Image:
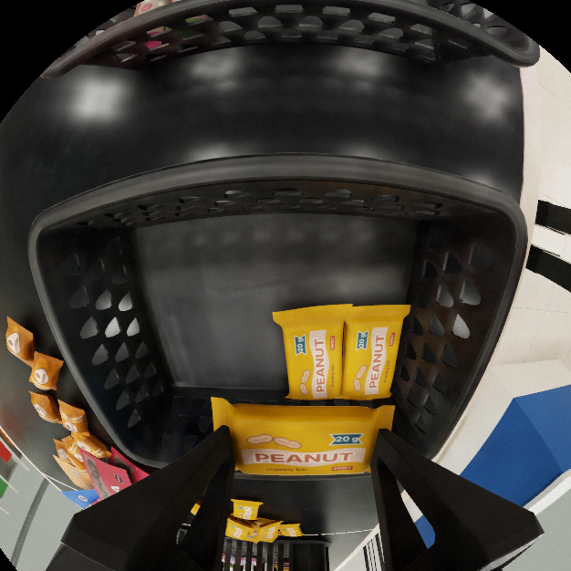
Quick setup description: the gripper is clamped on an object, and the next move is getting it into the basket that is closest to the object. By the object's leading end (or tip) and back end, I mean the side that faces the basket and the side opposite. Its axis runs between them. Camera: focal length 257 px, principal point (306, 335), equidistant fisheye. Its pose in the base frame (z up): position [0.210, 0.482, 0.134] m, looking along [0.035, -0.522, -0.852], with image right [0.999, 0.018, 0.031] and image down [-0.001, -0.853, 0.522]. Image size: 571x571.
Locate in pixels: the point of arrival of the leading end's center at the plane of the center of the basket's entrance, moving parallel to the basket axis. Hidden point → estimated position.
(303, 427)
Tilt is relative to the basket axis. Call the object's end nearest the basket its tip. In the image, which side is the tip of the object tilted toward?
Right
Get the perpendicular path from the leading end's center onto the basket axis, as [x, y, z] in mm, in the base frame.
[-18.2, 23.4, 0.0]
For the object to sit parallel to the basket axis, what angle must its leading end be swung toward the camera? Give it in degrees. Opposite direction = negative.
9.7
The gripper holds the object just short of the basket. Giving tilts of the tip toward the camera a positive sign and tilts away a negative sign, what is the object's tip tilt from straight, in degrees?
-9.7°
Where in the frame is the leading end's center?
(303, 433)
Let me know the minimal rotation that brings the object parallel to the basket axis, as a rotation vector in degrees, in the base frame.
[10, 1, 0]
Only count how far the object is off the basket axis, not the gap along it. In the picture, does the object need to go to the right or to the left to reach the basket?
It needs to go to the left.
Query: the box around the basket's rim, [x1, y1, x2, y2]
[29, 218, 523, 465]
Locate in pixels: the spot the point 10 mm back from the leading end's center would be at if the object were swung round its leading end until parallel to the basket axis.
(304, 452)
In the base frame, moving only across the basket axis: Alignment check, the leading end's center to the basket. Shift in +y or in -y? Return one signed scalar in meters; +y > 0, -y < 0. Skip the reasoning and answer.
0.0234
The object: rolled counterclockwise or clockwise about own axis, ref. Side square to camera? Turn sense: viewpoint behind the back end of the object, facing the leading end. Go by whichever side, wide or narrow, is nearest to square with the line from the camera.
Clockwise
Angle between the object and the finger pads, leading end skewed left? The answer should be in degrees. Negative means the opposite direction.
-0.3
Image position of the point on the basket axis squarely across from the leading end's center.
(254, 394)
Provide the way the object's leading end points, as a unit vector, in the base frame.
[0.02, -0.17, -0.99]
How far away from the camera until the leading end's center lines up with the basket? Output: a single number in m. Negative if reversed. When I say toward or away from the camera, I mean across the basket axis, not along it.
-0.0217
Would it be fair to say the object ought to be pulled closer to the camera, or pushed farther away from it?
pulled
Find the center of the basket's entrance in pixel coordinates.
(255, 388)
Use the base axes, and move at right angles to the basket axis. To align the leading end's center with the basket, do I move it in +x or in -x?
-x
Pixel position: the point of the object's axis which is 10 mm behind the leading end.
(303, 450)
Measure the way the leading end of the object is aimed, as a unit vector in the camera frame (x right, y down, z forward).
[-0.01, -0.37, 0.93]
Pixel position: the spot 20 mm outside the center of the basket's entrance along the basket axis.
(248, 430)
